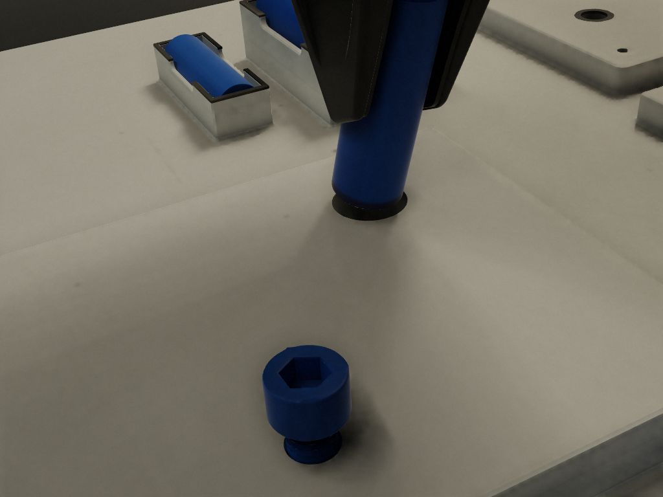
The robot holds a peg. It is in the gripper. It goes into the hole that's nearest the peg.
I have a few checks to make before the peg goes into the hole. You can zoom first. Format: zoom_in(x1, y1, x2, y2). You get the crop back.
zoom_in(220, 0, 520, 300)
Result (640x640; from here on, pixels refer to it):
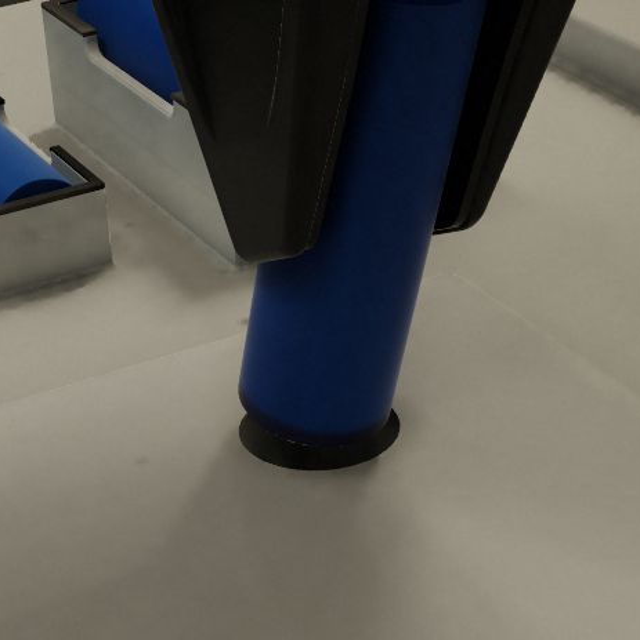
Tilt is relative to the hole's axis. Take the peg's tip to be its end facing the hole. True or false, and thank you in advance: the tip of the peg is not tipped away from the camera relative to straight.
False
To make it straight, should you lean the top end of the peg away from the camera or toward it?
away
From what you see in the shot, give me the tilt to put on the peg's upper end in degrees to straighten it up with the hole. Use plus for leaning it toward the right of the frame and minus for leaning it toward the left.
-11°
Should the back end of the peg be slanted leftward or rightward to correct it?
It should be slanted leftward.
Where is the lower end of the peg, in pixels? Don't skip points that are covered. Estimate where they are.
(313, 400)
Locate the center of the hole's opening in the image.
(319, 426)
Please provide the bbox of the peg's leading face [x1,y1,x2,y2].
[237, 352, 389, 450]
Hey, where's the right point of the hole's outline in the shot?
(399, 422)
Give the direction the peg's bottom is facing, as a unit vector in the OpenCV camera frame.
[-0.13, 0.72, 0.68]
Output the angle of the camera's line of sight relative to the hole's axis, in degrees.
59
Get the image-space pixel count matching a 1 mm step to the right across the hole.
9.5
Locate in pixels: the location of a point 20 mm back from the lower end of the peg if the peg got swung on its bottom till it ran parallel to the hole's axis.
(305, 225)
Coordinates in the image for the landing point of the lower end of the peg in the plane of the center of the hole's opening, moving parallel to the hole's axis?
(314, 426)
